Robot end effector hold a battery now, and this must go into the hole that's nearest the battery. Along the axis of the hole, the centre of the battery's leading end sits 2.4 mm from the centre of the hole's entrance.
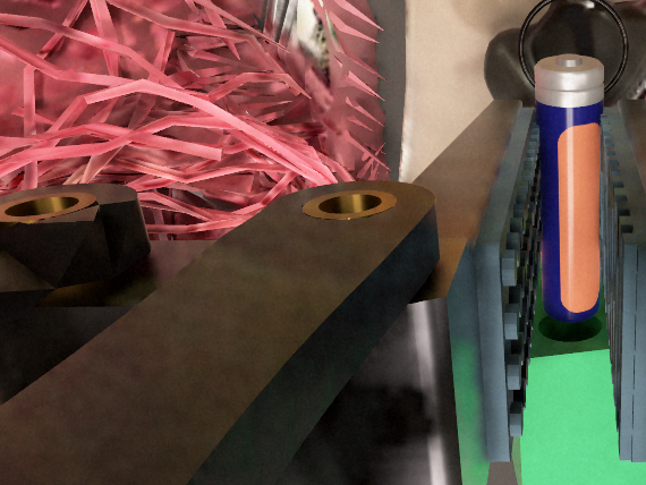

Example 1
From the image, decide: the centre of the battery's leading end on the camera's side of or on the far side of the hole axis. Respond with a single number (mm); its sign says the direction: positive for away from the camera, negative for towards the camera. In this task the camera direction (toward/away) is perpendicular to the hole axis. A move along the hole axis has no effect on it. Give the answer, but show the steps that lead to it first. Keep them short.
Leading end at (571, 307), hole at (570, 325)
Gap along the axis ≈ 2.4 mm
Pushed straight in, it lands at (571, 319)
Its miss has a component of 6.2 px away from the camera
Scale that way ≈ 2.67 px/mm
Offset = 6.2 / 2.67 = 2.3 mm
=> 2.3
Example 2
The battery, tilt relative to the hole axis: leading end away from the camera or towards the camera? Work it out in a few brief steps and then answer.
If it were straight, the battery would be seen about 63° from end-on
It's seen about 55° from end-on
Its back end leans 63 - 55 = 8° towards the camera, so its leading end points away from the camera
=> Away
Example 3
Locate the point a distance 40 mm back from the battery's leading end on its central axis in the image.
(569, 86)
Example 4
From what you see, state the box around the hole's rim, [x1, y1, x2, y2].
[537, 311, 602, 341]
